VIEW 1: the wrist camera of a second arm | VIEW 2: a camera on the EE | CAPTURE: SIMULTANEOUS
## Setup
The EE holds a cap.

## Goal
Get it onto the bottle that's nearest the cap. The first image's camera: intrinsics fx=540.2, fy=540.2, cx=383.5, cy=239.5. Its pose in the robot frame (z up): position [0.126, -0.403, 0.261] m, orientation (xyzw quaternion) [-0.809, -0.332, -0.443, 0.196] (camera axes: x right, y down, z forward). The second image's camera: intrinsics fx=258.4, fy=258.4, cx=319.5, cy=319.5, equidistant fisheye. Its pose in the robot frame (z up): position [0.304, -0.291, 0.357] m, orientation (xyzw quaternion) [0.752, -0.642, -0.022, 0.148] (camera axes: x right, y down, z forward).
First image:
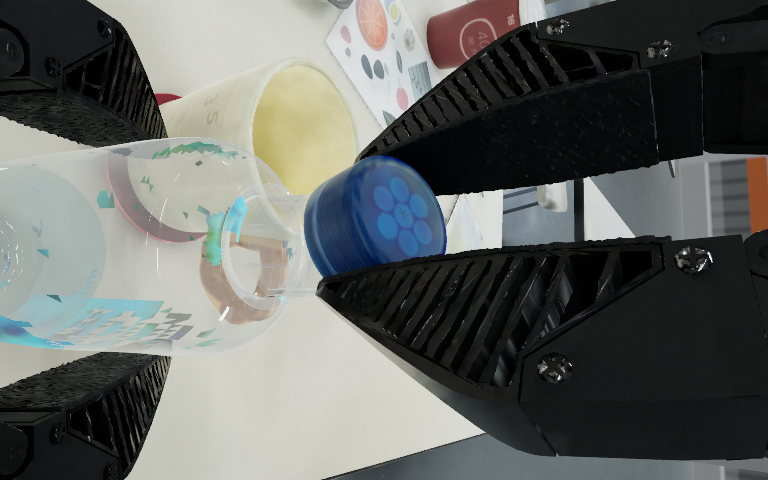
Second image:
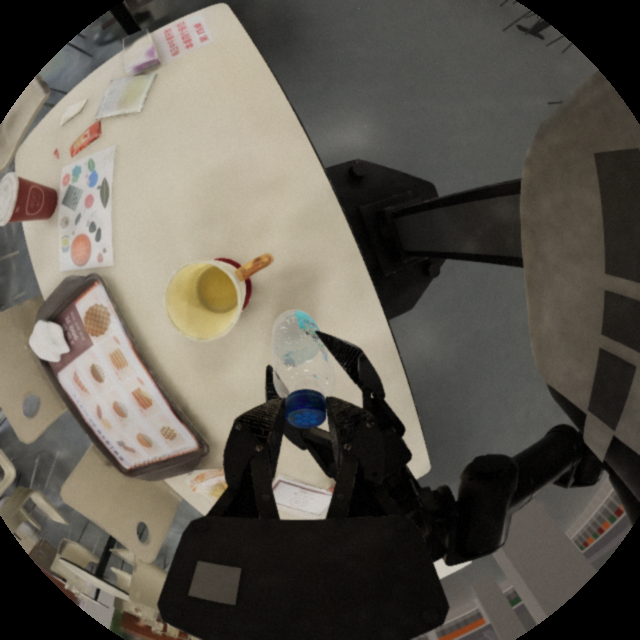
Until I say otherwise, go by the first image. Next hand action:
Swing the cap's back end 17 degrees down in the image and 13 degrees farther from the camera, pivoting on its leading end. Shift the cap 1.3 mm down in the image and 4.9 mm closer to the camera. Then slide it straight on.
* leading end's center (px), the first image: (356, 239)
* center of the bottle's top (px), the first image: (318, 245)
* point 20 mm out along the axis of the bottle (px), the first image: (389, 243)
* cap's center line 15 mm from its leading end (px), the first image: (399, 218)
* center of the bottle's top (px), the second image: (309, 399)
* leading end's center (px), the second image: (305, 401)
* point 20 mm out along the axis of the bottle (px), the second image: (313, 413)
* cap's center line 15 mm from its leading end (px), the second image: (305, 417)
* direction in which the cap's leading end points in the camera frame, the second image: [-0.04, -0.57, 0.82]
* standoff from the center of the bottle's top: 7.8 mm
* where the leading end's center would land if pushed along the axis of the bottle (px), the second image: (304, 396)
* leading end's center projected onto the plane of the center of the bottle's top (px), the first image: (330, 239)
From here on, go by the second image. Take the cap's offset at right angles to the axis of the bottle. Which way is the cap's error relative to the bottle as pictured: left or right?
Left
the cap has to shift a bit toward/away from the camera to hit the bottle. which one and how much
away, 3.8 mm
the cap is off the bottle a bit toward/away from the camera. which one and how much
toward, 3.8 mm
